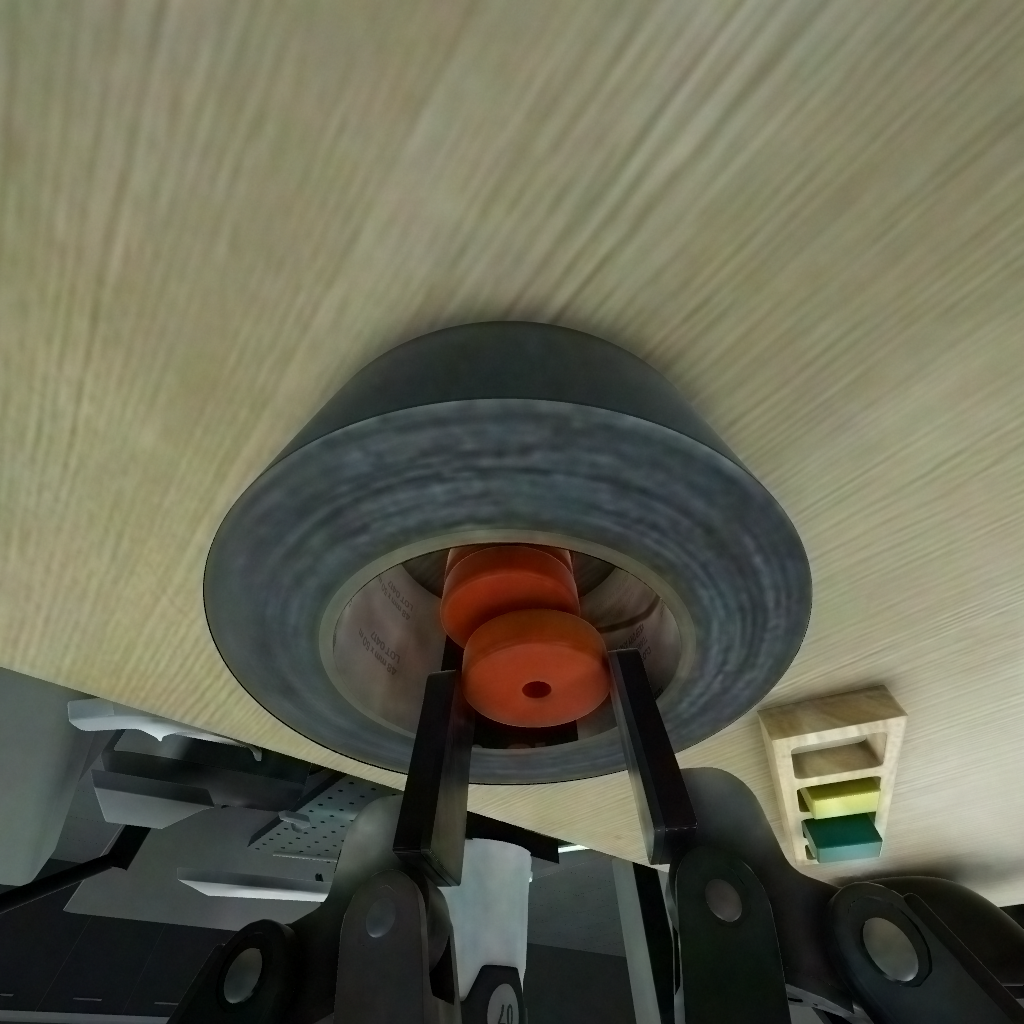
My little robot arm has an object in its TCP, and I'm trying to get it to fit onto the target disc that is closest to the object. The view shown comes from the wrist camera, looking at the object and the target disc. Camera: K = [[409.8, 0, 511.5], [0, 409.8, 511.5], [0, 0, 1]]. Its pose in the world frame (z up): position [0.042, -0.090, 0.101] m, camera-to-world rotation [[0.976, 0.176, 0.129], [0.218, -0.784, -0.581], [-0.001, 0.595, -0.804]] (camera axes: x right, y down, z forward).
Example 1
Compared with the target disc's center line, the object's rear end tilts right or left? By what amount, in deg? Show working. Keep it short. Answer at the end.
Leading end at (534, 653)
10 mm back along its center line: (536, 688)
If it were straight, that would be at (536, 689)
The difference has a component of 0.4 px right
At about 4.09 px/mm, that's 0.4 / 4.09 = 0.1 mm
Its rear end leans asin(0.1 / 10) = 1° that way, so its leading end points left
Answer: 1° right
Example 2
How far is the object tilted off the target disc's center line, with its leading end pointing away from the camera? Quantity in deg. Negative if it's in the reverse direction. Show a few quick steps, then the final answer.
Leading end at (534, 653)
10 mm back along its center line: (536, 688)
If it were straight, that would be at (536, 689)
The difference has a component of 0.7 px closer to the camera
At about 2.23 px/mm, that's 0.7 / 2.23 = 0.3 mm
Its rear end leans asin(0.3 / 10) = 2° that way, so its leading end points farther from the camera
Answer: 2
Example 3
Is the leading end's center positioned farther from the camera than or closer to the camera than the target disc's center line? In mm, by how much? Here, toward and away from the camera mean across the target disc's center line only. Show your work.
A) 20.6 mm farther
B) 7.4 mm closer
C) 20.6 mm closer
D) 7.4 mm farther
Leading end at (534, 653), target disc at (510, 622)
Gap along the axis ≈ 4.6 mm
Pushed straight on, it lands at (533, 639)
Its miss has a component of 17.5 px farther from the camera
Scale that way ≈ 2.35 px/mm
Offset = 17.5 / 2.35 = 7.4 mm
Answer: D
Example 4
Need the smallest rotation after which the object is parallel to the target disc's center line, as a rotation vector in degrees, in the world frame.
[2, 0, 0]
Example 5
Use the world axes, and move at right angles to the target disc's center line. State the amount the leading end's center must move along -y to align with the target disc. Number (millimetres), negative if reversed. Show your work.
Move right ≈ -6.2 mm, along [0.97, 0.25, 0.00]
Move farther from the camera ≈ -7.4 mm, along [0.25, -0.97, 0.00]
y: -6.2 × 0.25 + -7.4 × -0.97 = 5.6 mm
Answer: -5.6
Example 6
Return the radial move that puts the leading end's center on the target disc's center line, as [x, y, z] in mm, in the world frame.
[-7.8, 5.7, 0.0]
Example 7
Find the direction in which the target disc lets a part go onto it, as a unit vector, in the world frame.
[0.00, 0.00, -1.00]
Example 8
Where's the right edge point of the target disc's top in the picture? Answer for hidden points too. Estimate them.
(581, 620)
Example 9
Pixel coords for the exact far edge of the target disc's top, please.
(512, 663)
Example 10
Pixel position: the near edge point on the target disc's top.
(507, 571)
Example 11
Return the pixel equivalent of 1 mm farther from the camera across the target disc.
2.5
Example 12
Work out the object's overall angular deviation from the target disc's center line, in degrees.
2
